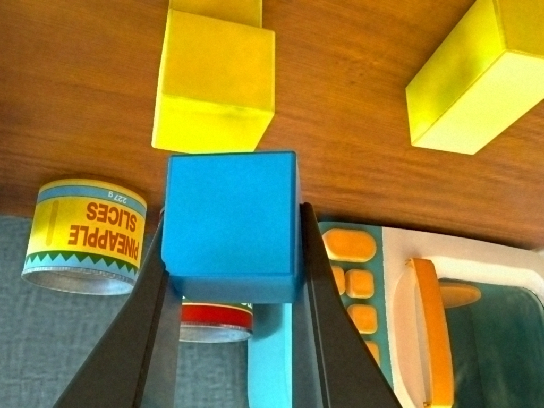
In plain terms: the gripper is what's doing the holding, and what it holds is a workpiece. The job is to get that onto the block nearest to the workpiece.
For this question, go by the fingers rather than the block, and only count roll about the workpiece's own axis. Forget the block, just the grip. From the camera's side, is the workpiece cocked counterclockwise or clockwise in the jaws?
counterclockwise
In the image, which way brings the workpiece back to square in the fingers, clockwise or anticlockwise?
clockwise
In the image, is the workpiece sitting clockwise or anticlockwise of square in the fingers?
anticlockwise
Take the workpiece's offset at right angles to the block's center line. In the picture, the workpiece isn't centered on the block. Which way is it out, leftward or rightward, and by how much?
Rightward, 9.3 mm
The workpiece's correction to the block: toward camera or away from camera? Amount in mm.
Away from camera, 10.6 mm.
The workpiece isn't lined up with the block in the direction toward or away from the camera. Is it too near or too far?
Too near
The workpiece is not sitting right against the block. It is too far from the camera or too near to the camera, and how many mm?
Too near to the camera, by 10.6 mm.
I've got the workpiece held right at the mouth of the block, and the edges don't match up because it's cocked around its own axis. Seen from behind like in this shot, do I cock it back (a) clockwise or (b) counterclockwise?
a
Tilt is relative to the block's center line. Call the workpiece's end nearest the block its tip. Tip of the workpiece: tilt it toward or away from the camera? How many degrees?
Away, 2°
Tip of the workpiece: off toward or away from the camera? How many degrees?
Toward, 2°
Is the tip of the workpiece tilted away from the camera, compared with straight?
No
